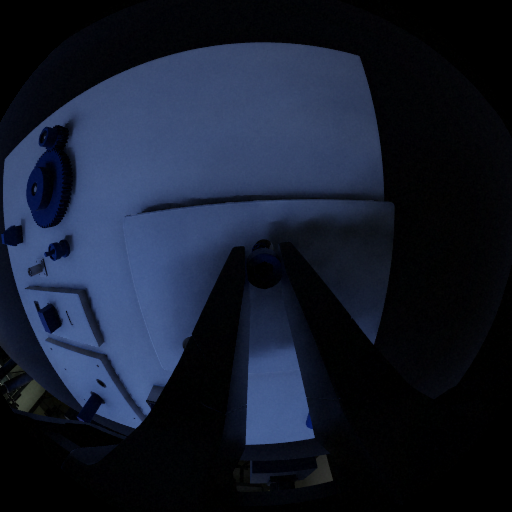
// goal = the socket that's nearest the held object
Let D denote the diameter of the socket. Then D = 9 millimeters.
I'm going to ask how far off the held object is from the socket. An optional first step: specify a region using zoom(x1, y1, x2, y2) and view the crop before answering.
zoom(220, 200, 320, 300)
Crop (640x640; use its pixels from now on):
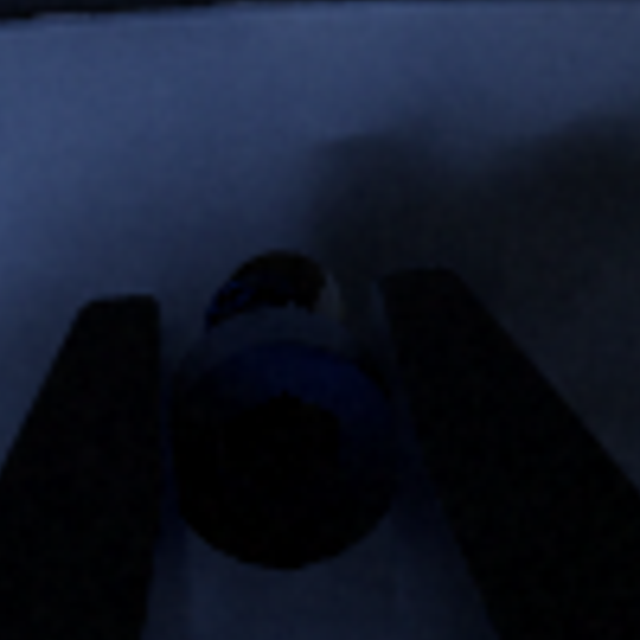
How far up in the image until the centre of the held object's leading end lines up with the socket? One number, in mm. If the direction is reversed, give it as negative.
0
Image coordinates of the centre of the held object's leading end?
(259, 322)
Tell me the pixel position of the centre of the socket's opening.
(281, 312)
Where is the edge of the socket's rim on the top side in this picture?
(281, 251)
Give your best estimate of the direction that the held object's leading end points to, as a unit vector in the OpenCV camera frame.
[-0.02, -0.28, 0.96]
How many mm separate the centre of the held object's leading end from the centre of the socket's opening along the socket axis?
Unclear from nearly end-on: about 1 to 12 mm. A look from the side would help.
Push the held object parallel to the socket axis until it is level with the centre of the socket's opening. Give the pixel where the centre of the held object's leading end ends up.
(258, 315)
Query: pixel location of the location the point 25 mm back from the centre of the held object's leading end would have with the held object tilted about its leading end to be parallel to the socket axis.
(278, 424)
